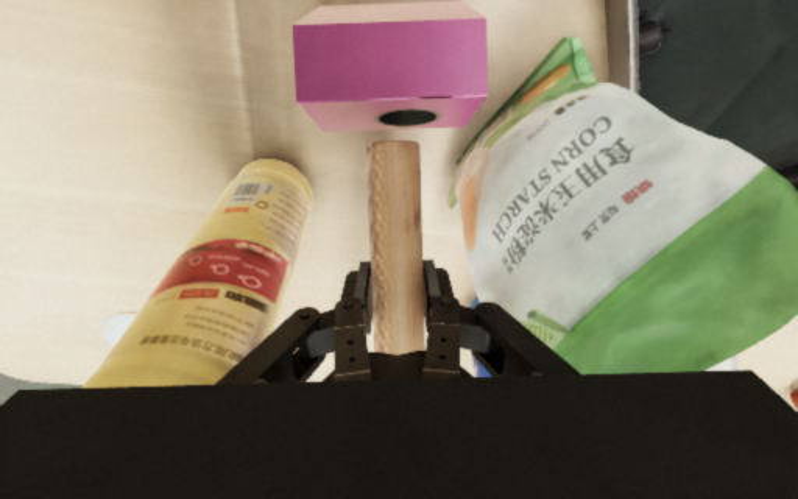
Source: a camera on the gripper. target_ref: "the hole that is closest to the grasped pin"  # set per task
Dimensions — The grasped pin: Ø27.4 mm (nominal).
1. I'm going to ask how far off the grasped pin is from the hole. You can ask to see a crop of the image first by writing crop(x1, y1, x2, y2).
crop(280, 60, 580, 360)
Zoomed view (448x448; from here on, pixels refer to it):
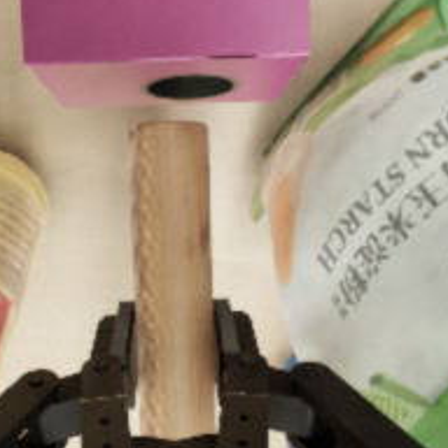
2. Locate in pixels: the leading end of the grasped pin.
(167, 125)
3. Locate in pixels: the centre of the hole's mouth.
(190, 88)
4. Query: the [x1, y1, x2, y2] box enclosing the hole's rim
[146, 75, 233, 99]
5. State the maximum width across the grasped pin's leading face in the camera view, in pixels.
82 px
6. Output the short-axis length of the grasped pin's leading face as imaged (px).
11 px
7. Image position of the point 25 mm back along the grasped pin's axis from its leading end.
(170, 200)
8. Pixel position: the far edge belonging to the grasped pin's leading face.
(168, 130)
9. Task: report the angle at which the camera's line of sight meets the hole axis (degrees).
75 degrees
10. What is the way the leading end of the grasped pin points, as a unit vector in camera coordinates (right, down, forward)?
[-0.03, -0.99, -0.14]
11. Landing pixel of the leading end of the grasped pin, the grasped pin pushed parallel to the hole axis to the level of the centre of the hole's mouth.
(166, 88)
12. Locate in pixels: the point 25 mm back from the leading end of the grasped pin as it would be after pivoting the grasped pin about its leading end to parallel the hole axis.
(170, 200)
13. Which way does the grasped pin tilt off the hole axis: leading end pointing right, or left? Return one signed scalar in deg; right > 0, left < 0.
0
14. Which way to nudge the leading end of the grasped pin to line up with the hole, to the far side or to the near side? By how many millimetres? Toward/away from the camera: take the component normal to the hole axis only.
Hard to tell from this view: probably between 1.0 mm to the near side and 11.0 mm to the far side. I'd look again from closer, or from another side.
